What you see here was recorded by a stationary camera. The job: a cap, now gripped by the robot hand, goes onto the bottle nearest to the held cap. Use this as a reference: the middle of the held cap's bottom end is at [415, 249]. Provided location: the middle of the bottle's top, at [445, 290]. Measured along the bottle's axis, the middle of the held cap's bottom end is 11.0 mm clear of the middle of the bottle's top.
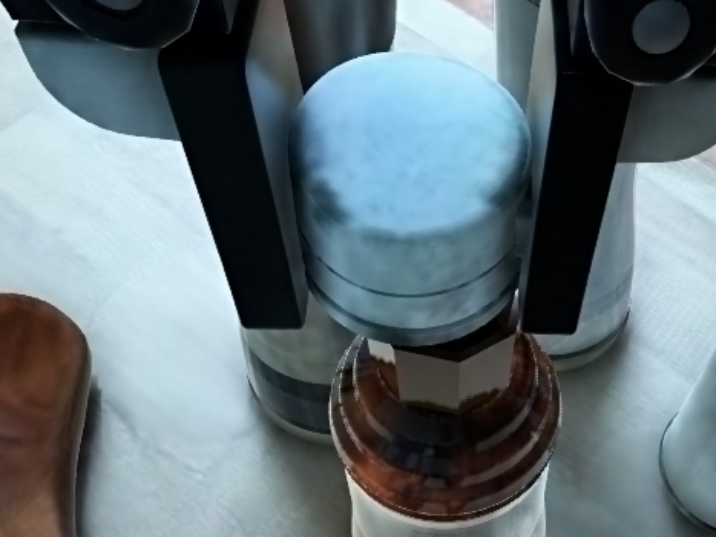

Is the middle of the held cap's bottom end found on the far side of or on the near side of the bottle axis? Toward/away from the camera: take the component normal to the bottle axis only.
near side

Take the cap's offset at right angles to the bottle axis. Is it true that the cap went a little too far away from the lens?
No

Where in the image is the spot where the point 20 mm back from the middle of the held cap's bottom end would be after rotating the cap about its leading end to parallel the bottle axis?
[407, 135]

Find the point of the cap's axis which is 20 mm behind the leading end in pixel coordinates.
[410, 141]

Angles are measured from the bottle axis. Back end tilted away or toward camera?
toward

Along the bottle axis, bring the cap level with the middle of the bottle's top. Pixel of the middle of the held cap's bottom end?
[418, 297]
